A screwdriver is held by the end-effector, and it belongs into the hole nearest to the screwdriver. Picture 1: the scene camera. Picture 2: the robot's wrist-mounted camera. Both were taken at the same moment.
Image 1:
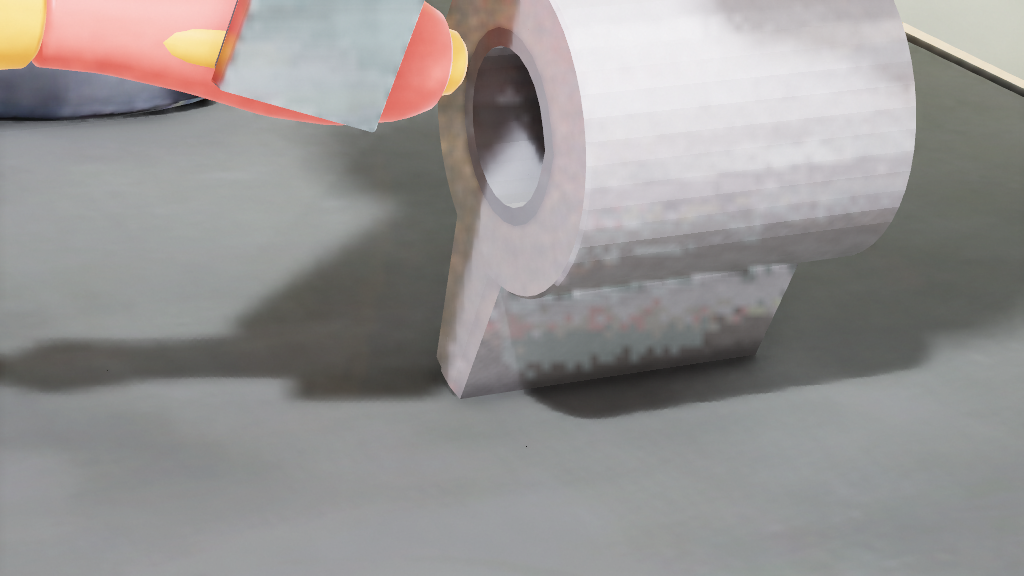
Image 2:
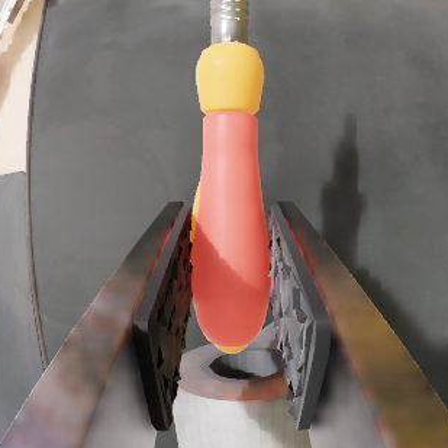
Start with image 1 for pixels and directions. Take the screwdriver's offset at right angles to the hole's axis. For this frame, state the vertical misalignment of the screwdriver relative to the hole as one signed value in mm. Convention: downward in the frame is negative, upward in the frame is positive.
+10 mm
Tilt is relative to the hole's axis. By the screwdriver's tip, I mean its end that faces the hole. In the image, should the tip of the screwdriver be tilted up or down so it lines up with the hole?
up
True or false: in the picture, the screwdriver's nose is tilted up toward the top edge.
False
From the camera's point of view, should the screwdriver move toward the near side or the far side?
Toward the far side.
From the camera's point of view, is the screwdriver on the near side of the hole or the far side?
The near side.
